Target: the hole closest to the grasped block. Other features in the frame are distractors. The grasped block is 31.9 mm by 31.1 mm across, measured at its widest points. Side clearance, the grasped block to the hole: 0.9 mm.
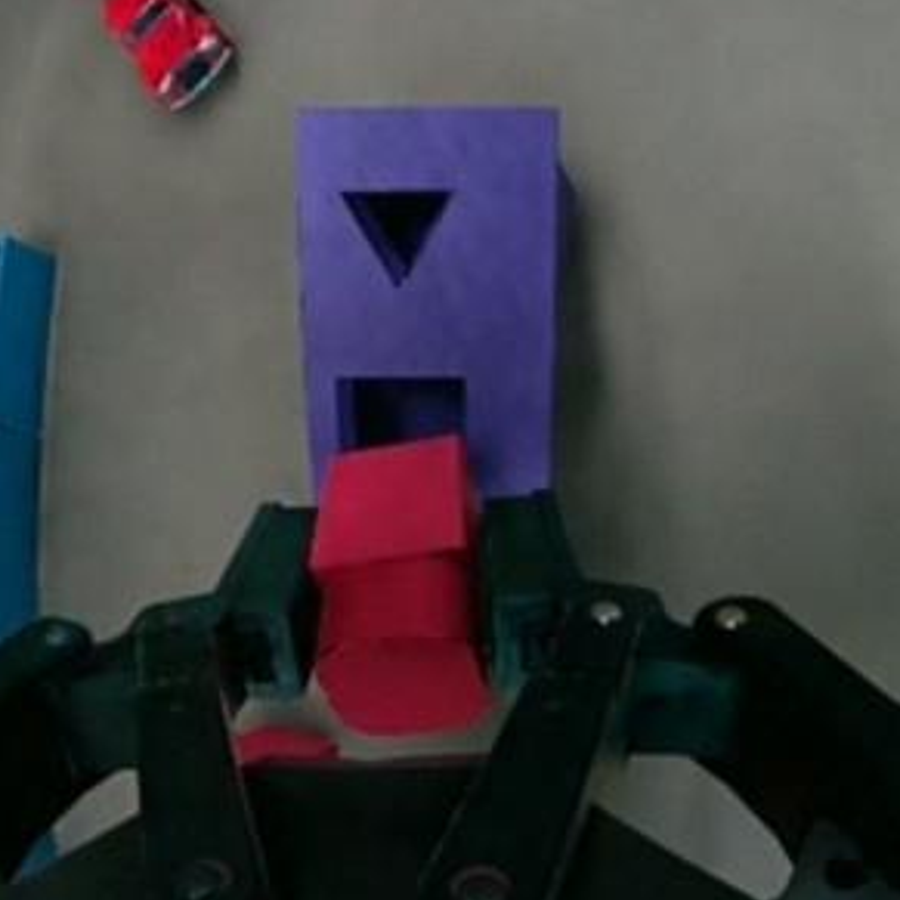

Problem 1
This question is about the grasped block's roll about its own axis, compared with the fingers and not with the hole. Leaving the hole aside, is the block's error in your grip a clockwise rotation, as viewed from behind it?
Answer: No

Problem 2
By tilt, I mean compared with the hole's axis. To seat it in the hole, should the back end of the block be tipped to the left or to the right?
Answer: left

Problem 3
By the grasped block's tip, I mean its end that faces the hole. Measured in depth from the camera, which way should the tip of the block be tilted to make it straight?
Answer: Away from the camera

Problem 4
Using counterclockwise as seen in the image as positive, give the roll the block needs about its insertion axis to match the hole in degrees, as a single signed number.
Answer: -12

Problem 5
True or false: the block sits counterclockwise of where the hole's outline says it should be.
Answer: True.

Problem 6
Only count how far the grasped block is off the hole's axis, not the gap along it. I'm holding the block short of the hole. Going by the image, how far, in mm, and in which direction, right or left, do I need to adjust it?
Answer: 3.4 mm, left

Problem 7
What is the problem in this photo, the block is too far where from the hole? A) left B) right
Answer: B

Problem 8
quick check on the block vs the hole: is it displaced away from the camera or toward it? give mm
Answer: away from the camera, 8.8 mm

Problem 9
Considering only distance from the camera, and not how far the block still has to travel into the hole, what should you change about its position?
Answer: Move it closer to the camera
